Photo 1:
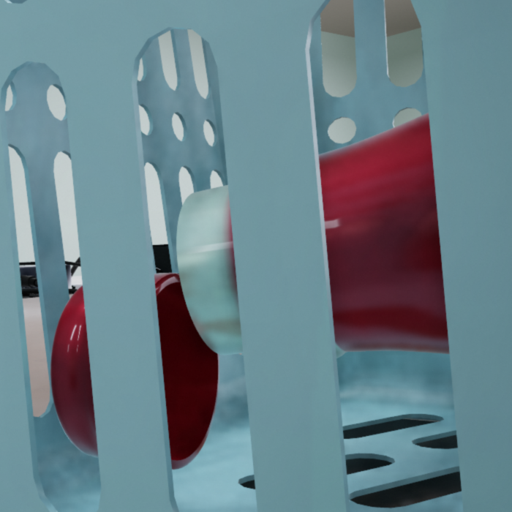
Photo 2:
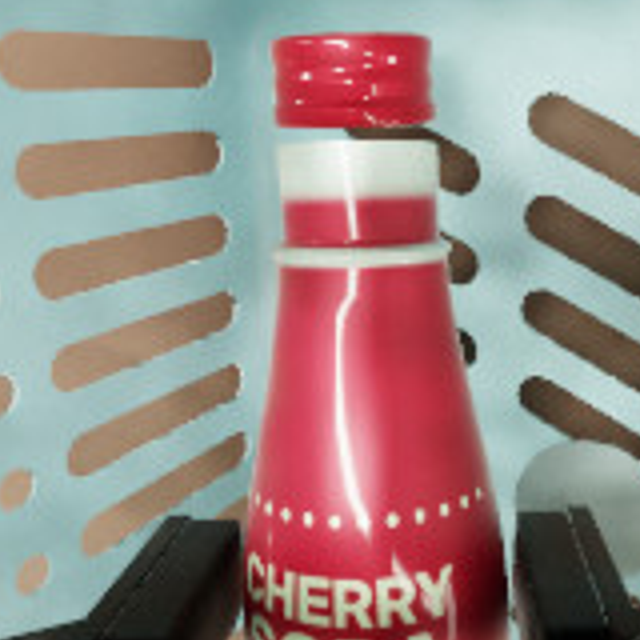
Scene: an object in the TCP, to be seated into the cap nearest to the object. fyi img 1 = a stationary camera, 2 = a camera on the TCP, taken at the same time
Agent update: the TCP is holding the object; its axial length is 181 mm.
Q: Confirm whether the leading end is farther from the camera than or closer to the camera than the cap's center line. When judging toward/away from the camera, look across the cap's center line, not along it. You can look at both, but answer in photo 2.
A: Closer
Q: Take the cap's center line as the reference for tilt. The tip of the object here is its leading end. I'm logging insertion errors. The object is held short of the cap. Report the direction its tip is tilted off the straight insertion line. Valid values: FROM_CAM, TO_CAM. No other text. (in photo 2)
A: FROM_CAM
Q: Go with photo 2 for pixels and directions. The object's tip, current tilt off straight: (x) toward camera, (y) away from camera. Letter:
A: y
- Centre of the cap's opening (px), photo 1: (180, 369)
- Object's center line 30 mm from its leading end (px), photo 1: (394, 242)
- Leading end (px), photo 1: (213, 272)
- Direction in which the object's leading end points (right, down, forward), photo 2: [-0.02, -0.98, -0.20]
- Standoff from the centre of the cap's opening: 3.1 mm
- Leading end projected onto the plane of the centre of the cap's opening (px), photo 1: (197, 272)
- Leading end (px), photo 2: (358, 146)
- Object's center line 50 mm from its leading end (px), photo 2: (369, 412)
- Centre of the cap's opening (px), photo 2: (356, 124)
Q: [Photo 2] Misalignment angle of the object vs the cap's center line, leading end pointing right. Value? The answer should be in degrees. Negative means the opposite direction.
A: +1
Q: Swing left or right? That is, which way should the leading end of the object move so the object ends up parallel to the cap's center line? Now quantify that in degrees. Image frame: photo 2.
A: Left, 1°
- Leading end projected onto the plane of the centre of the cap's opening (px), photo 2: (357, 128)
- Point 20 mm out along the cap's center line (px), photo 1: (299, 375)
